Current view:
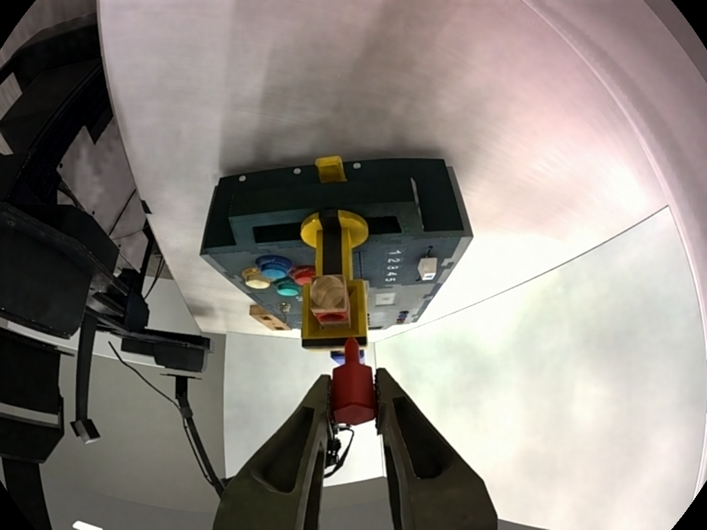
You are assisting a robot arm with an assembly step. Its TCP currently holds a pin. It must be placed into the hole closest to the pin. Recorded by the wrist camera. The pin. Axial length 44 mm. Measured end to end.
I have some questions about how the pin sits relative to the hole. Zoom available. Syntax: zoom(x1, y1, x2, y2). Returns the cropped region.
zoom(290, 300, 400, 410)
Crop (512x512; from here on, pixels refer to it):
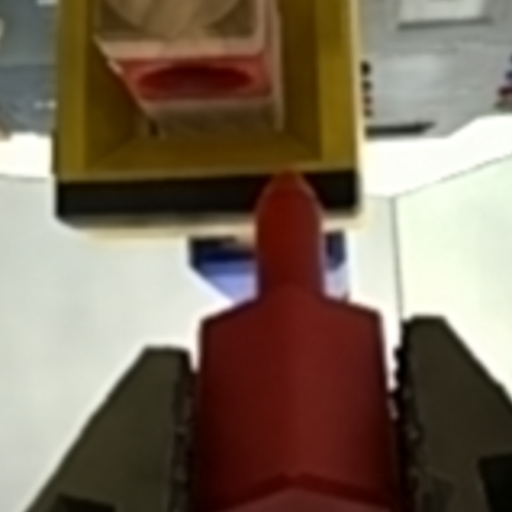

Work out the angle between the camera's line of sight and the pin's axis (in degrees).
45

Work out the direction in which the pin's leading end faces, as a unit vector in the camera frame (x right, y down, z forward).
[-0.03, -0.50, 0.87]

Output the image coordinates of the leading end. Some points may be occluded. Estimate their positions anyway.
(287, 179)

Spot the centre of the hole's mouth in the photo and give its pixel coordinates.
(194, 79)

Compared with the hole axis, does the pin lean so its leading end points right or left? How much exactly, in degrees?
1 degree right

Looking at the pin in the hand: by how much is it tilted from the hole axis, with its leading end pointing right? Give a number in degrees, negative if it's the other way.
1

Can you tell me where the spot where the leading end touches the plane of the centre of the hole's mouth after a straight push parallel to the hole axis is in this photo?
(284, 82)

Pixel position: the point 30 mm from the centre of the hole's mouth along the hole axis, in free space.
(200, 362)

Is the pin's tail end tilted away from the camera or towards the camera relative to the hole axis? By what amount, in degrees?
36 degrees towards

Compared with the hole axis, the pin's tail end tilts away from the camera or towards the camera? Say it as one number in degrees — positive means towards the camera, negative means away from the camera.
36

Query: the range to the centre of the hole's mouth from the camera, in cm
14.2 cm

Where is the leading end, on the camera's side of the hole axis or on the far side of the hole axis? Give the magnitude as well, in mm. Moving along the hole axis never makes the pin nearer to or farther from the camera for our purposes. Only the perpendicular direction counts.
2 mm to the far side
